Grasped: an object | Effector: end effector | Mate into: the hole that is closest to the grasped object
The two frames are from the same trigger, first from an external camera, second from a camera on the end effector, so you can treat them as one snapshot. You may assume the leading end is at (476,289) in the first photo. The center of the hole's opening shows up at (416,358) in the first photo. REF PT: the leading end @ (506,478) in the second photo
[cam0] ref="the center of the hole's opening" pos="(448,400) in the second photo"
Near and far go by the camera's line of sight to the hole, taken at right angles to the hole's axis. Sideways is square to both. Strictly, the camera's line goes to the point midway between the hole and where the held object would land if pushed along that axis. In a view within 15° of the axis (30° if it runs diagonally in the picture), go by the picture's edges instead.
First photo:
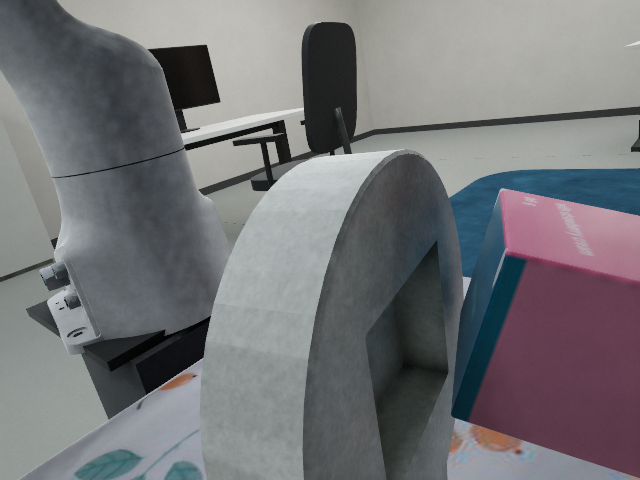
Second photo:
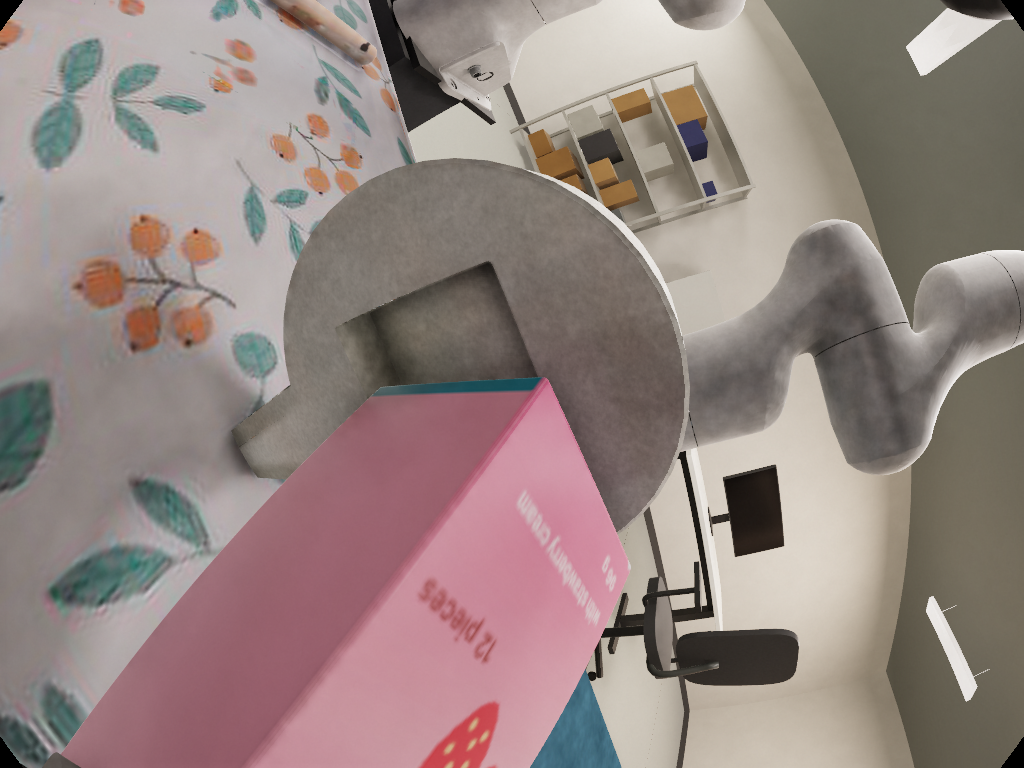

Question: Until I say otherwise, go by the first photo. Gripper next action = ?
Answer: Swing the object's back end 10 deg toward the top of the picture and 18 deg nearer to the camera, pivoting on its leading end. Move the object 19.9 mm toward the bottom of the picture and 6.2 mm nearer to the camera. Then push it straight in.
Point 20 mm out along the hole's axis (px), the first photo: (497,371)
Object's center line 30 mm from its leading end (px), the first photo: (598,321)
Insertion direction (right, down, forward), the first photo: [-0.86, -0.02, 0.51]
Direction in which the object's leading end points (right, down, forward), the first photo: [-0.94, -0.24, 0.25]
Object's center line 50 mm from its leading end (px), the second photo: (358,681)
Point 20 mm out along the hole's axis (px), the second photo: (406,443)
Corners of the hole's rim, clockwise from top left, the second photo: (334,327), (490,257), (577,478), (421,500)
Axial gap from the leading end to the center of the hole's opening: 12.8 mm
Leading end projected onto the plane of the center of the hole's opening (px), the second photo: (523,446)
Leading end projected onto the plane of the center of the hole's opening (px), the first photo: (429,285)
